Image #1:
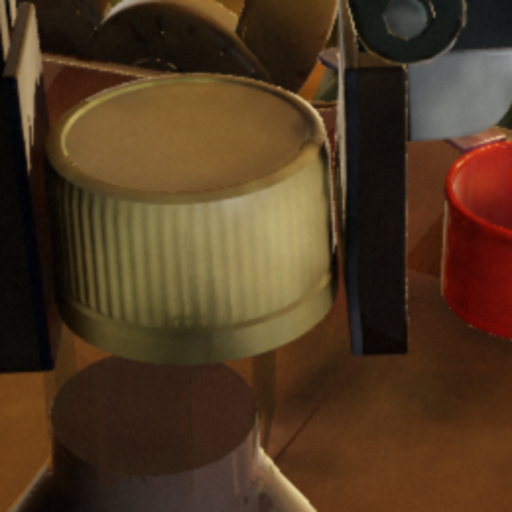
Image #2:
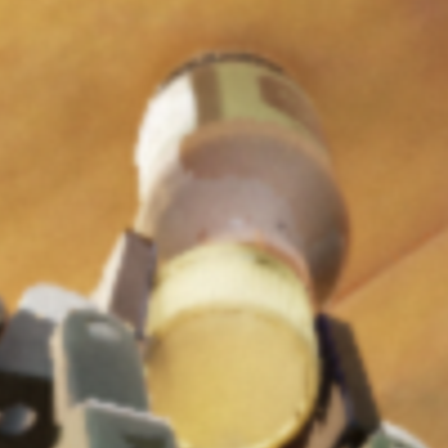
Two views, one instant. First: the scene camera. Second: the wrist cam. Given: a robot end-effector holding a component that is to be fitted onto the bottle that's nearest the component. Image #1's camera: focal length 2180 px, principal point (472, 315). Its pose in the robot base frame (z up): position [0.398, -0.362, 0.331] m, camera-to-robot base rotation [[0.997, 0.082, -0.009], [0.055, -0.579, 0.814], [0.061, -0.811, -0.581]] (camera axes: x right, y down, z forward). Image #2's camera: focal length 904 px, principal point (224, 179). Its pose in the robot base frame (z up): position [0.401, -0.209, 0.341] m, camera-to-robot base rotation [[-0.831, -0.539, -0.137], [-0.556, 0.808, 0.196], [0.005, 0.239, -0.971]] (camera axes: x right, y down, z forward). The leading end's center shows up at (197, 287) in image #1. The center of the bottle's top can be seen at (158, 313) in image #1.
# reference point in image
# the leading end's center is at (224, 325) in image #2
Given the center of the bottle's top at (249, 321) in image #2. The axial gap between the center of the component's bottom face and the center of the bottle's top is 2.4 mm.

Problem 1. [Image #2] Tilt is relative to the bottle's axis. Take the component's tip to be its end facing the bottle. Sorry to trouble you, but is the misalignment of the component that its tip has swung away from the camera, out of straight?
No
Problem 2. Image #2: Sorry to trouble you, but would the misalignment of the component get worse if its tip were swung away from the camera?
No
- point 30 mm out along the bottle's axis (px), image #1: (152, 90)
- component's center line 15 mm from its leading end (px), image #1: (190, 174)
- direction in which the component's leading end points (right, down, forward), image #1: [-0.01, 0.85, 0.53]
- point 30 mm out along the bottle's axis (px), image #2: (256, 395)
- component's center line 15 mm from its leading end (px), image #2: (226, 366)
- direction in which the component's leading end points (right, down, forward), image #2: [-0.02, -0.32, 0.95]
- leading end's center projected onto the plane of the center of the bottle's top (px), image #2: (224, 320)
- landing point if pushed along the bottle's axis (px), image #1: (198, 303)
